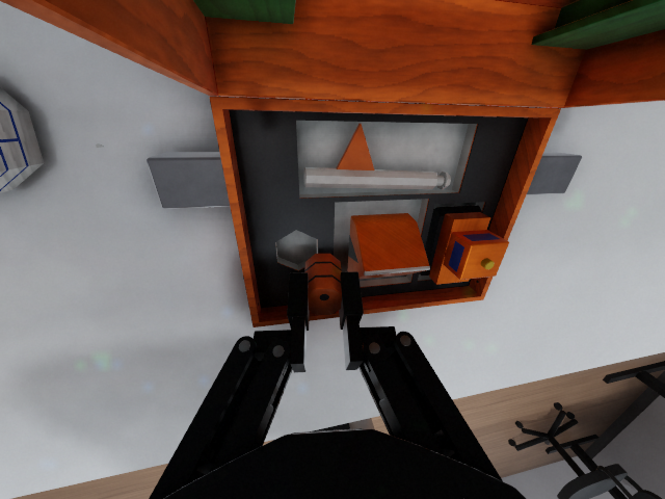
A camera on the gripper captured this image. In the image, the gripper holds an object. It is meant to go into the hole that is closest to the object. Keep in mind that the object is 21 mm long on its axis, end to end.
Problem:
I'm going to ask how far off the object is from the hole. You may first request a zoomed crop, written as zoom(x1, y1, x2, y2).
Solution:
zoom(240, 170, 400, 330)
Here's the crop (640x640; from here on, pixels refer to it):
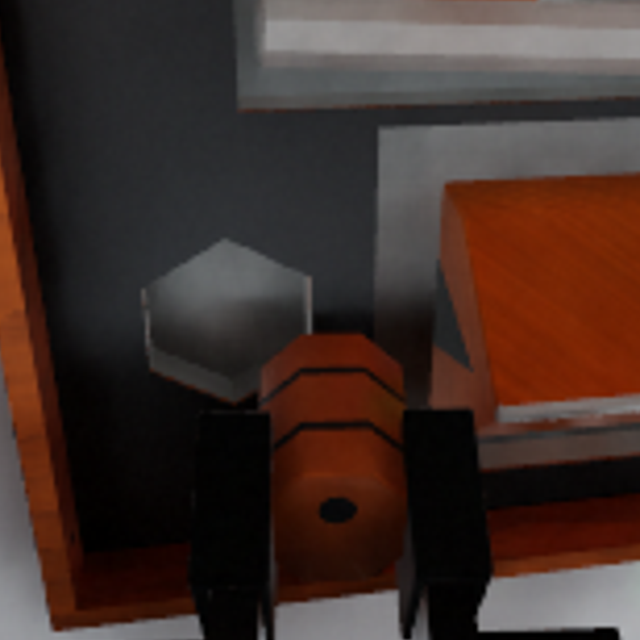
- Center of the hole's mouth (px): [230, 326]
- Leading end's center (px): [330, 385]
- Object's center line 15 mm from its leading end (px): [335, 485]
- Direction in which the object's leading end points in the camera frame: [-0.06, -0.59, 0.80]
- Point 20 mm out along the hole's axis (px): [243, 432]
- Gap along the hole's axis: 0.4 cm
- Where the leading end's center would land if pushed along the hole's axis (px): [325, 365]
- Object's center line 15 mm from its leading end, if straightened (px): [353, 468]
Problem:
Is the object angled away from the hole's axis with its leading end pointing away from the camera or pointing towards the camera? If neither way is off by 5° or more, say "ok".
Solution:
Towards
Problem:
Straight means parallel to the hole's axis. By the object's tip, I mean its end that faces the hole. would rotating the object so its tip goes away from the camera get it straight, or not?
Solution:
yes
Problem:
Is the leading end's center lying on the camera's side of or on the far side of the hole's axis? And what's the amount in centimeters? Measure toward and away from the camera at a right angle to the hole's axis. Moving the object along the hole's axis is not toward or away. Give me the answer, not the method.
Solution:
0.7 cm to the far side
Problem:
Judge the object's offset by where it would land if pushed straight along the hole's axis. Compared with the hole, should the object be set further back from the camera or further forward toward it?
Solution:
Further forward
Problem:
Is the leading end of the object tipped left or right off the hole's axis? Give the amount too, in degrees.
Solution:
8° right
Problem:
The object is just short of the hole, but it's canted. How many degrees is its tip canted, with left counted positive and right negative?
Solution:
-8°
